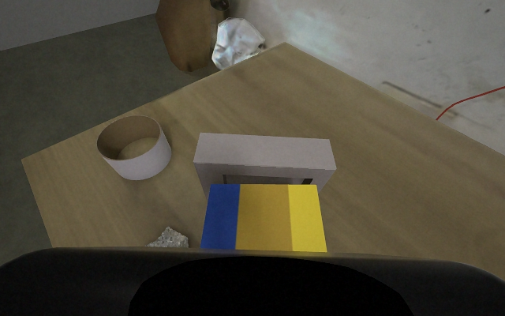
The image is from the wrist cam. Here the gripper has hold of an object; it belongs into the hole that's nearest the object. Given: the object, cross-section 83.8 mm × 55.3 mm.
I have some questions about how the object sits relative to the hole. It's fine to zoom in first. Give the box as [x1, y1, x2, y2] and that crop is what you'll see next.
[160, 76, 400, 316]
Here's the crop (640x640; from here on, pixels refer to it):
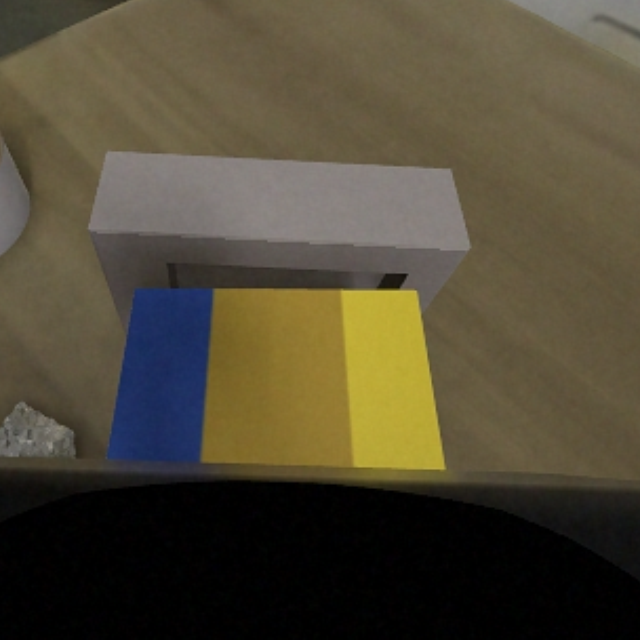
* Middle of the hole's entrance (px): (280, 304)
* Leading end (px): (274, 325)
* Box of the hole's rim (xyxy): [166, 262, 408, 337]
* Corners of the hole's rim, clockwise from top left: (166, 262), (408, 274), (370, 337), (176, 328)
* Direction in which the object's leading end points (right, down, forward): [0.04, -0.83, 0.56]
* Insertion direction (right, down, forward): [0.03, -0.82, 0.58]
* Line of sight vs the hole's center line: 64°
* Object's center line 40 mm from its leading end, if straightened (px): (274, 451)
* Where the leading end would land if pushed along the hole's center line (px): (274, 277)
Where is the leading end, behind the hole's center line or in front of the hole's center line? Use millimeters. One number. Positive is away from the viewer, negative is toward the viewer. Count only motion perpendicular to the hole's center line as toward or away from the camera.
-21.2
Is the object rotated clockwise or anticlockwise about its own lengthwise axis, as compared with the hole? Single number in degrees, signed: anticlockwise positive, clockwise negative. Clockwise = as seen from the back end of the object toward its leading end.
6
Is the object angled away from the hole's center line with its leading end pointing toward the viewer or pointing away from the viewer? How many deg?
Toward, 1°
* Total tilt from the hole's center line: 2°
